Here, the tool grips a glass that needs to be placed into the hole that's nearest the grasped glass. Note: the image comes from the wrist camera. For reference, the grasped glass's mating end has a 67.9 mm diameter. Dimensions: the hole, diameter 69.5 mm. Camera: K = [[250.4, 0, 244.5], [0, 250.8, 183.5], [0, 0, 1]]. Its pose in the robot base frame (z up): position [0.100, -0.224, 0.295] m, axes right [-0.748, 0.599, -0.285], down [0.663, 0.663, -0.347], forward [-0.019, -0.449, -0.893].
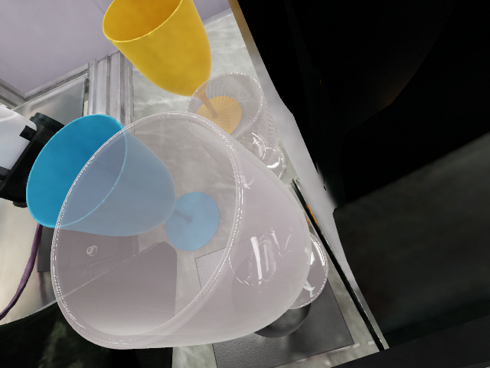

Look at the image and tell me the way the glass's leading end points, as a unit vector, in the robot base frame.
[-0.05, 0.07, -1.00]
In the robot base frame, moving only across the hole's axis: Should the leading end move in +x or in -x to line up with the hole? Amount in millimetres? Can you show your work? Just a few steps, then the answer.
Move right ≈ -16.2 mm, along [-0.78, 0.62, 0.00]
Move down in the image ≈ 21.0 mm, along [0.62, 0.78, 0.00]
x: -16.2 × -0.78 + 21.0 × 0.62 = 25.7 mm
Answer: +x, 25.7 mm
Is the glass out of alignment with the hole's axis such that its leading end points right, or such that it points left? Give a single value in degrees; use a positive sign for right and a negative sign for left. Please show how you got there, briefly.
Leading end at (286, 264)
50 mm back along its center line: (269, 258)
If it were straight, that would be at (276, 259)
The difference has a component of 6.2 px left
At about 1.46 px/mm, that's 6.2 / 1.46 = 4.2 mm
Its tail end leans asin(4.2 / 50) = 5° that way, so its leading end points right
Answer: 5
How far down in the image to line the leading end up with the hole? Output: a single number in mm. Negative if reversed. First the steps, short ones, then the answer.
Leading end at (286, 264), hole at (269, 290)
Gap along the axis ≈ 4.9 mm
Pushed straight in, it lands at (287, 264)
Its miss has a component of 26.0 px up in the image
Scale that way ≈ 1.24 px/mm
Offset = 26.0 / 1.24 = 21.0 mm
Answer: 21.0
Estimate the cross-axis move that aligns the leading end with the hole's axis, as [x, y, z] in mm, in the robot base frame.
[25.7, 6.3, 0.0]
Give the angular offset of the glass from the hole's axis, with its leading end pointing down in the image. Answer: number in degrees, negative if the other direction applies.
1
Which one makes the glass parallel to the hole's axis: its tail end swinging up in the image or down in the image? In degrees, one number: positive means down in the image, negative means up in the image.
1
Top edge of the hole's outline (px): (268, 249)
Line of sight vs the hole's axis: 12°
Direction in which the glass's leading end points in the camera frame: [0.37, 0.36, 0.86]
